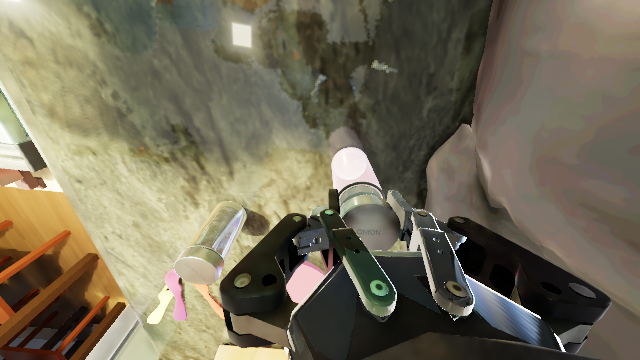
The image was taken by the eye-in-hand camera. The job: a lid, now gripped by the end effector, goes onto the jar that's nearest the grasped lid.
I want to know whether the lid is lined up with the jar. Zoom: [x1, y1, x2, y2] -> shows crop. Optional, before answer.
[310, 150, 420, 260]
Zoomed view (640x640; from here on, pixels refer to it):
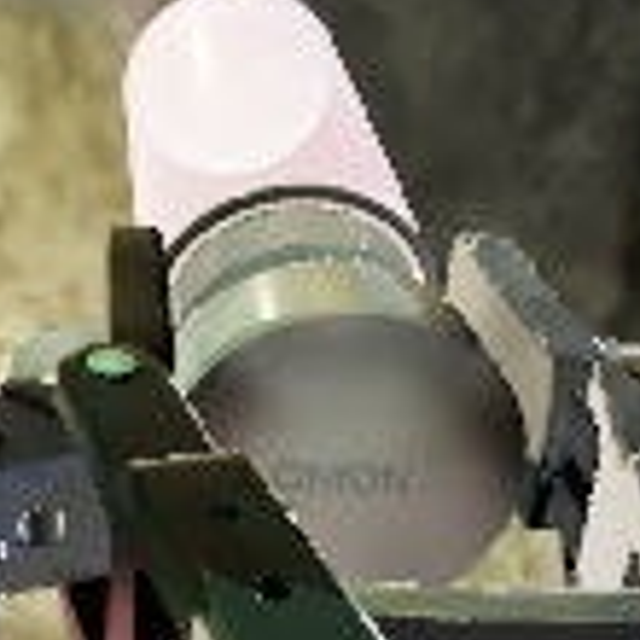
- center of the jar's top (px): [302, 353]
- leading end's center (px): [319, 416]
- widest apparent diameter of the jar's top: 267 px
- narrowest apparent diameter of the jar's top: 206 px
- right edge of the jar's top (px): [436, 322]
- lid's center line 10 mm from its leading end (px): [335, 462]
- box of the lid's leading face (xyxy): [147, 258, 494, 559]
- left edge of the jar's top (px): [173, 384]
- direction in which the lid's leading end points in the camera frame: [0.01, -0.35, 0.94]
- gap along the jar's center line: 18.6 mm
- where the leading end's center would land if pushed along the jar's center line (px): [295, 325]
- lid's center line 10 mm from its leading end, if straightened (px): [334, 473]
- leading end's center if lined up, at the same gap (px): [327, 446]
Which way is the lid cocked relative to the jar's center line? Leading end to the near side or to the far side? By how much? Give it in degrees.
far side, 9.2°
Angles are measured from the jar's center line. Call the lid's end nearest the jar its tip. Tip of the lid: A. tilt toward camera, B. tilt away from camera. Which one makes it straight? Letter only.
A
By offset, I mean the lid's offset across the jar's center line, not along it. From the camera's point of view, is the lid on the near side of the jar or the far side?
The near side.
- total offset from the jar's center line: 5.2 mm
